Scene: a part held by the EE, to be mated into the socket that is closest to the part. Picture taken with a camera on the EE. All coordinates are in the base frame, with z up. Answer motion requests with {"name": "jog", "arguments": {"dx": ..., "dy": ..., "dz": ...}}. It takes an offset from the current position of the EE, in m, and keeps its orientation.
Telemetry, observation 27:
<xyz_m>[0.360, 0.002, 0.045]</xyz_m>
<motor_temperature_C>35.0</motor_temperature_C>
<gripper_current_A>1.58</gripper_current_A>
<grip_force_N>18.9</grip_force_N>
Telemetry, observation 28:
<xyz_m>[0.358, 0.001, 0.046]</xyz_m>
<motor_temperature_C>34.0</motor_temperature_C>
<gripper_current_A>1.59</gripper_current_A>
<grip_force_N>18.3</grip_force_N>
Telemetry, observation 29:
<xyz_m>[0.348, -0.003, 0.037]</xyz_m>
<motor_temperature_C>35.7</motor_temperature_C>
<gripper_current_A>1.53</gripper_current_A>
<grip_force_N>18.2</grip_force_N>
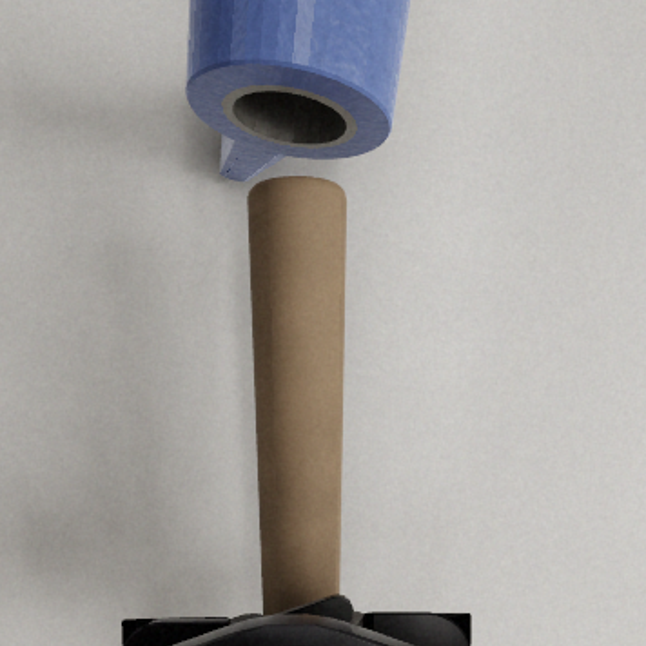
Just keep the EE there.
{"name": "jog", "arguments": {"dx": 0.000, "dy": 0.000, "dz": 0.000}}
